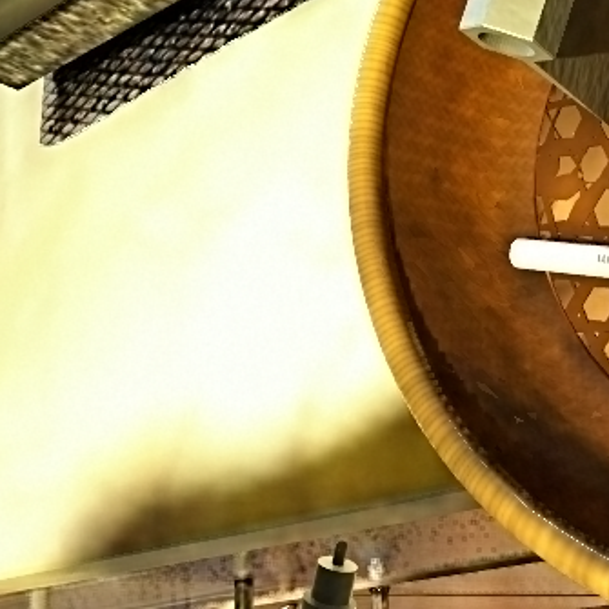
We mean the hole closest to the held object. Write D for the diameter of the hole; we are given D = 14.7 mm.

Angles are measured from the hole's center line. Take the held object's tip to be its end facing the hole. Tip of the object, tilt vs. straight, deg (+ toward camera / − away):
6.1°
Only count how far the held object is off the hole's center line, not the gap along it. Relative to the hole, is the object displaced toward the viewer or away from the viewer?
Toward the viewer
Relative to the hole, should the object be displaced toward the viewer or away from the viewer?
Away from the viewer
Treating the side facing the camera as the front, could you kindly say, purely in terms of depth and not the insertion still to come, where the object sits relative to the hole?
In front of it
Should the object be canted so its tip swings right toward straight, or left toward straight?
Right
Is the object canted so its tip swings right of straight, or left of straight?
Left
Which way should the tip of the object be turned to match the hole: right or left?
Right
